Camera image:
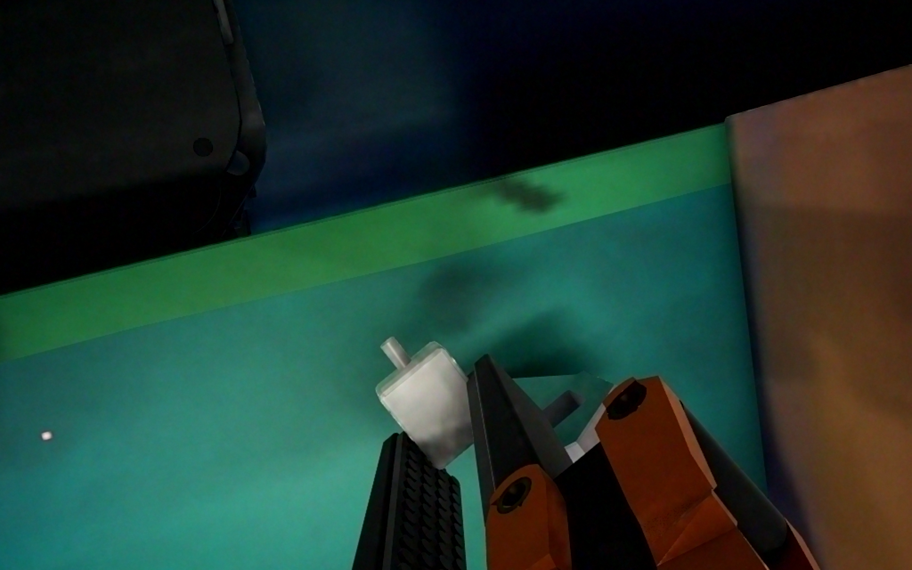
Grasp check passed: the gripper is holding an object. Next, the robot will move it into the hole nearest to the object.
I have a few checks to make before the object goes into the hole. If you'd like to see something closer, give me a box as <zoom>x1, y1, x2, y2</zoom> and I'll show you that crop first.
<zoom>360, 260, 670, 570</zoom>
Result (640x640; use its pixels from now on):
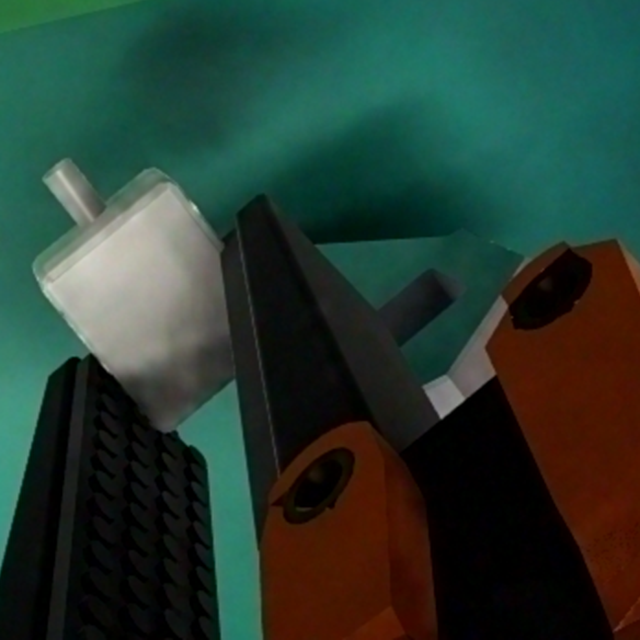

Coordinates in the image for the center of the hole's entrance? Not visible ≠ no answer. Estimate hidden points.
(385, 330)

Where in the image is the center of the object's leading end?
(218, 373)

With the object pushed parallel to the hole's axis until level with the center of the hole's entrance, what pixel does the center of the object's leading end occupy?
(294, 470)

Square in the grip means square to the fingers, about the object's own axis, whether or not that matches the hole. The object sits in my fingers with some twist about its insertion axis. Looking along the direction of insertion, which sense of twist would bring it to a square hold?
Clockwise

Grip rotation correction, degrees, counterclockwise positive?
-14.1°

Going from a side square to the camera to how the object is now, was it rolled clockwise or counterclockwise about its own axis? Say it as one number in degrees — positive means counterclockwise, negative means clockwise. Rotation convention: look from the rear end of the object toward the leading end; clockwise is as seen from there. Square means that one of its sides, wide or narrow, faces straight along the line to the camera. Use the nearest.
0.1

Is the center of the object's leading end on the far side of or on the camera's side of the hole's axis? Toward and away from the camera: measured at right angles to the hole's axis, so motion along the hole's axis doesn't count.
camera's side

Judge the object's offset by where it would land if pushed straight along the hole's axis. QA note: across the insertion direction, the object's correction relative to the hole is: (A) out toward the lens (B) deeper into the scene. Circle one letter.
B

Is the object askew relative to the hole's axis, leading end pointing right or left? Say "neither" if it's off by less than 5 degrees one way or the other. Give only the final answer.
neither

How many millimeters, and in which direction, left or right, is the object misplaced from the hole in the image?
19.2 mm, left

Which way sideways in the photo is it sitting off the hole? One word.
left
